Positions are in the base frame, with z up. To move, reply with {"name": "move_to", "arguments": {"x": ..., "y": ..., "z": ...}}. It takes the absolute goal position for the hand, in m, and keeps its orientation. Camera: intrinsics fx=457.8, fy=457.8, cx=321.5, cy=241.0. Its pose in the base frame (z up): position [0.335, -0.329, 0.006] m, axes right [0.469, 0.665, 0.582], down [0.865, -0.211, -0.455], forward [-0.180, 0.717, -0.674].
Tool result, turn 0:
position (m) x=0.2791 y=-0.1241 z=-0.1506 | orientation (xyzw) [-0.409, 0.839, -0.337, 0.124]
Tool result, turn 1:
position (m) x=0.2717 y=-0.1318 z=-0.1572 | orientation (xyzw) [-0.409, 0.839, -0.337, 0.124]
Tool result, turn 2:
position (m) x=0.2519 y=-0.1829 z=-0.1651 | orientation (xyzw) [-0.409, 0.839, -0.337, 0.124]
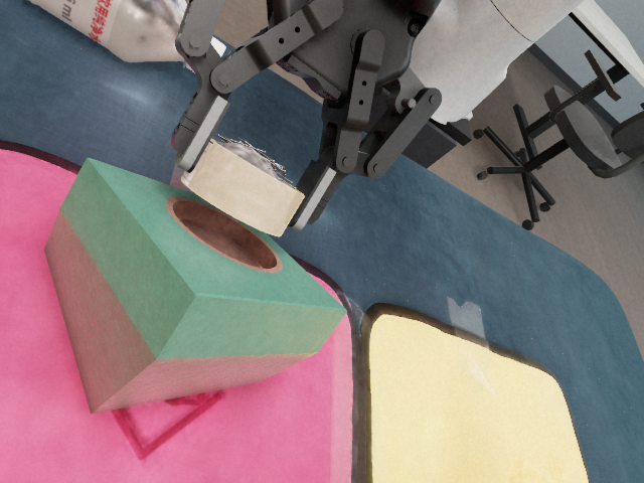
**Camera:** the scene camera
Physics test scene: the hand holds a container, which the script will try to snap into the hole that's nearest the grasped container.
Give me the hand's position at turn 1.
x=0.2717 y=-0.1318 z=-0.1572
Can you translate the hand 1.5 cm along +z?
{"name": "move_to", "arguments": {"x": 0.2519, "y": -0.1829, "z": -0.1501}}
